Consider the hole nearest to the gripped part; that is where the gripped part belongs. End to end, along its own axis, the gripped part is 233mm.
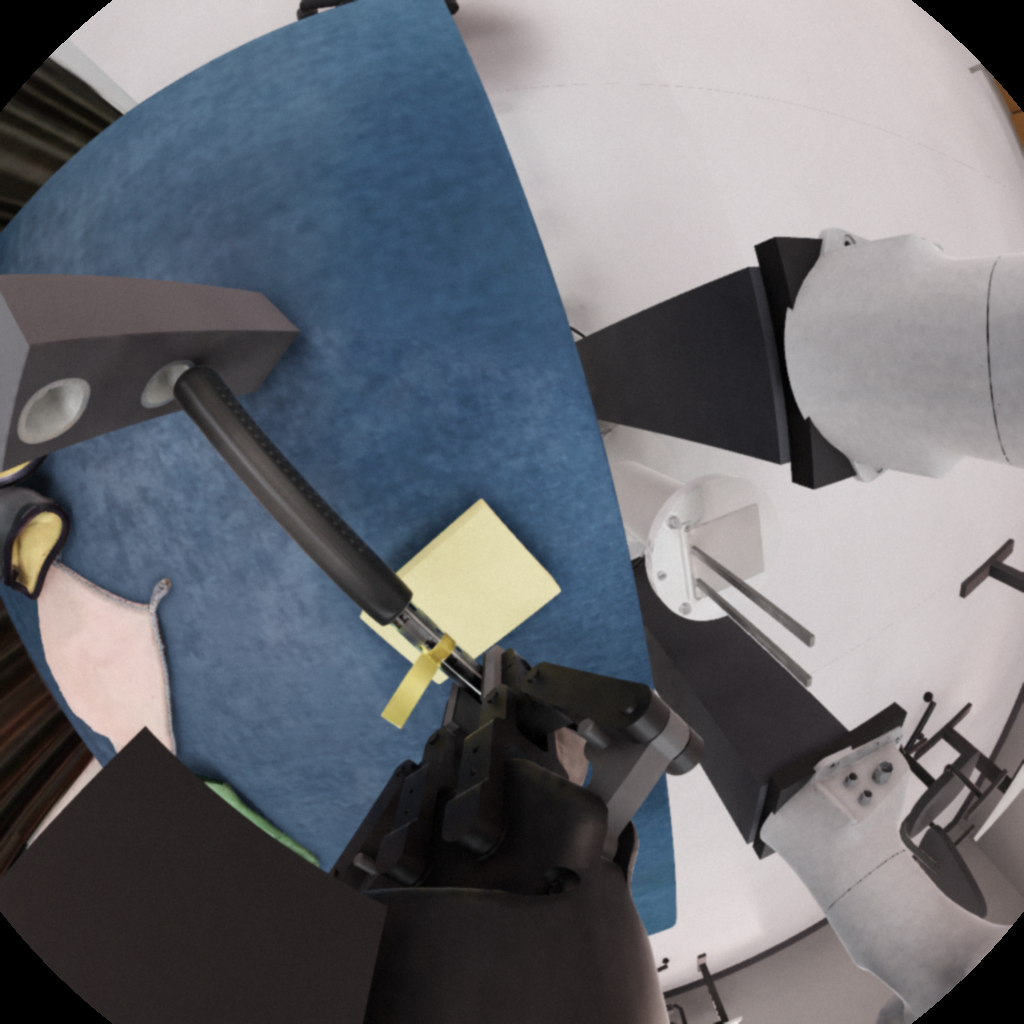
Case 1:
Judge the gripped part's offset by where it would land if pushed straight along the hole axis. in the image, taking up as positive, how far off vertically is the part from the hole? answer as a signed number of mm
+8.6 mm
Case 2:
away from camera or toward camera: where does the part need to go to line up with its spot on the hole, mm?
toward camera, 3.5 mm
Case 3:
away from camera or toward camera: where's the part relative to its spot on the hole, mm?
away from camera, 3.5 mm
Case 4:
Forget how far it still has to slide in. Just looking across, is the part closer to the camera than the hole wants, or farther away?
farther away
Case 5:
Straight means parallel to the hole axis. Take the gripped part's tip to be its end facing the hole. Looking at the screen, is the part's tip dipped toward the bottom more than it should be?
No
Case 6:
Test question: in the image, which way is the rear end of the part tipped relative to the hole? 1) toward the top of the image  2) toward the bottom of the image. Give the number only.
2
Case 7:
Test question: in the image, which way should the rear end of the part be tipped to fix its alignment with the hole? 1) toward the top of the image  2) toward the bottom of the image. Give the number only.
1
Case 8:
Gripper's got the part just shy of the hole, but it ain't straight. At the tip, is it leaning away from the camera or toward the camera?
Away
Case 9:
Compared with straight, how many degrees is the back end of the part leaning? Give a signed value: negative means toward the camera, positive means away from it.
-5°
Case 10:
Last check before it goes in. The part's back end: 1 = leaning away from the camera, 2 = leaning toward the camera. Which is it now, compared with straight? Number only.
2
